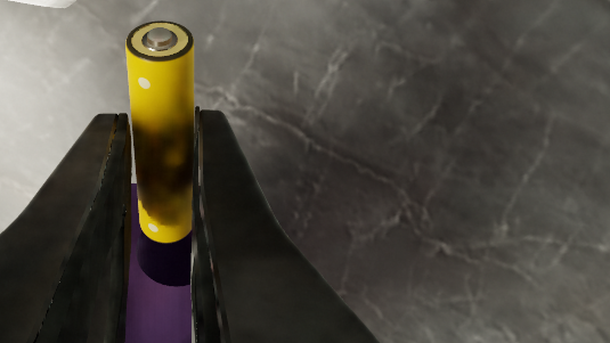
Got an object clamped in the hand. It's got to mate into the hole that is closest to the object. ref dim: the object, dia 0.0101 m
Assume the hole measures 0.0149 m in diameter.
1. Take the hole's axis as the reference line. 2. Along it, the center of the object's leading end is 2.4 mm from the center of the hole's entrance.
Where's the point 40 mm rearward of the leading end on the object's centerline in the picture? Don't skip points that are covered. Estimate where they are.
(160, 52)

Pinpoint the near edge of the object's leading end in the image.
(167, 247)

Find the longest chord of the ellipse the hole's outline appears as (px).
82 px

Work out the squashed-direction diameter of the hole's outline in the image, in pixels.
72 px

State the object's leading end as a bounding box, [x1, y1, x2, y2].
[140, 201, 194, 247]

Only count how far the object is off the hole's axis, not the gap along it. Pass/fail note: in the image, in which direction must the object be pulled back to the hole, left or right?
Right

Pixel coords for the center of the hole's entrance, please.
(176, 248)

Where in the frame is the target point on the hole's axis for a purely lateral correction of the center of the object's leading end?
(176, 240)

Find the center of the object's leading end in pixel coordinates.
(167, 223)

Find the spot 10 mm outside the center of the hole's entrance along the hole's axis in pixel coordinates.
(175, 214)

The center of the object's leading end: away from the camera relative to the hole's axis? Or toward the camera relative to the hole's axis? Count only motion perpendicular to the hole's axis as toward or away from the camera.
Away

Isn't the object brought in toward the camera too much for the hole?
No

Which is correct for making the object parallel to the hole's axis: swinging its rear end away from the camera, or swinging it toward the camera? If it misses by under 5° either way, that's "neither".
neither

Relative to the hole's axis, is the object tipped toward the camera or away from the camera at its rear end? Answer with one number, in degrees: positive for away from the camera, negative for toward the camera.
2

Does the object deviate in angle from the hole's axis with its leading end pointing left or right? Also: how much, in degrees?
0°

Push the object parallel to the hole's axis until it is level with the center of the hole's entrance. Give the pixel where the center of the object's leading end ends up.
(167, 231)
